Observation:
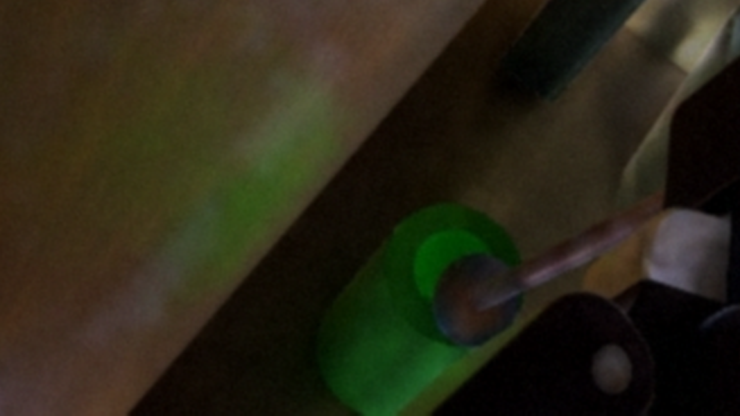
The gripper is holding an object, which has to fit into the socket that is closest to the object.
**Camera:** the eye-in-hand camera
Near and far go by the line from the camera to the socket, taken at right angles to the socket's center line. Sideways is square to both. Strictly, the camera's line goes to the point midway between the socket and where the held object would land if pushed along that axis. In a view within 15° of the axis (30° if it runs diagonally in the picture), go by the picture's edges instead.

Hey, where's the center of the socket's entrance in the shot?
[457, 272]
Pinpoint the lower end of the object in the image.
[474, 300]
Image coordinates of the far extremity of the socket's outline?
[486, 244]
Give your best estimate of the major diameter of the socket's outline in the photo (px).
91 px
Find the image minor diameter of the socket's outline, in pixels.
81 px
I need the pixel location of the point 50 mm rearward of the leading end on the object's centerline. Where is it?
[588, 244]
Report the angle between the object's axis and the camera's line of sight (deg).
25°
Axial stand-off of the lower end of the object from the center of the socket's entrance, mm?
4.4 mm
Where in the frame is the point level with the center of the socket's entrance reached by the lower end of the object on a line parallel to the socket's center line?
[465, 308]
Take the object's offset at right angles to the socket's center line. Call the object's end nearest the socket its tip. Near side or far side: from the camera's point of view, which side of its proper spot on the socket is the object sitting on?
Near side
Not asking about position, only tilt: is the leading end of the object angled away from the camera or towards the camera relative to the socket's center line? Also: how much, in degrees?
away, 11°
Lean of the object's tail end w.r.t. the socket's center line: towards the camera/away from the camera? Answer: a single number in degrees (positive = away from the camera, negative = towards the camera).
-11
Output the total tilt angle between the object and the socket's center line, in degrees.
13°
